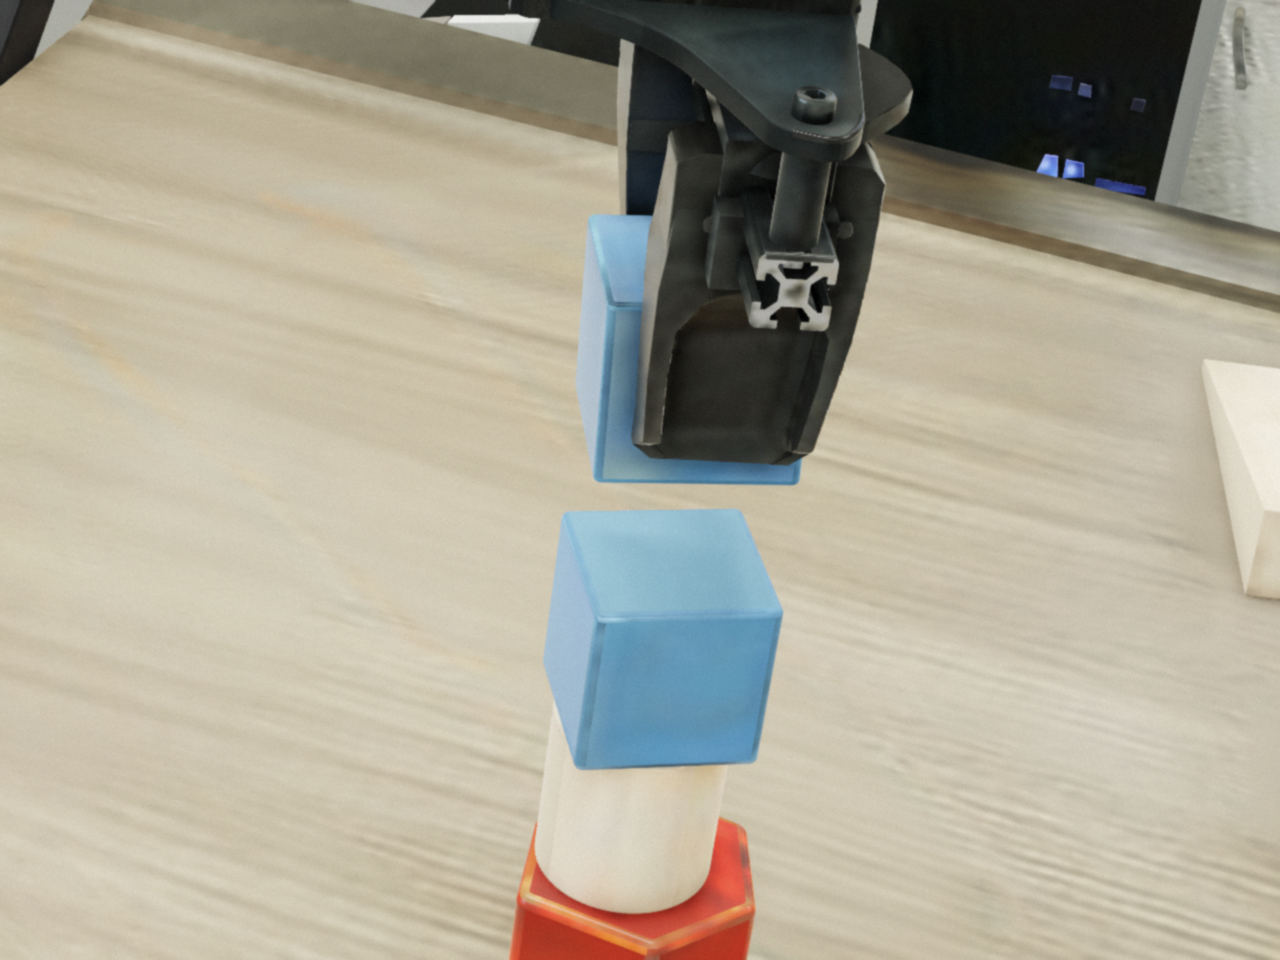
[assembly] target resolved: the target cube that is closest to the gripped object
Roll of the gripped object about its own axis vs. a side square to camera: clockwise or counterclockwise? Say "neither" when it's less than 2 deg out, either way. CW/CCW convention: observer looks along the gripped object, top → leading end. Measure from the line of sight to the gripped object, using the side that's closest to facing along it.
Counterclockwise
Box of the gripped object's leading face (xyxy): [574, 384, 800, 488]
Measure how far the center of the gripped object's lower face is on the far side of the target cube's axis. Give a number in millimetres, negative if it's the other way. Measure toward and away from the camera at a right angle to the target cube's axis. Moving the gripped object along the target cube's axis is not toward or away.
-3.8
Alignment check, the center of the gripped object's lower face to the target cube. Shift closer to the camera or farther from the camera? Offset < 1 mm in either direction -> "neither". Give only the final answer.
Farther
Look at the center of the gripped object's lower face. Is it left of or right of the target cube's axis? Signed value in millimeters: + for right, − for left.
-0.9
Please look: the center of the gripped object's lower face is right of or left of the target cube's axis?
Left
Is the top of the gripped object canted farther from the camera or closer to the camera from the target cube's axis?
Farther
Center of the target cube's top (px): [671, 559]
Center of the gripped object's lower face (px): [684, 435]
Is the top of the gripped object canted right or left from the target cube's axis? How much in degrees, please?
Left, 2.8 deg
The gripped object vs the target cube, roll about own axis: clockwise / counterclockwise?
Clockwise
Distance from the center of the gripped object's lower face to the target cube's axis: 3.9 mm
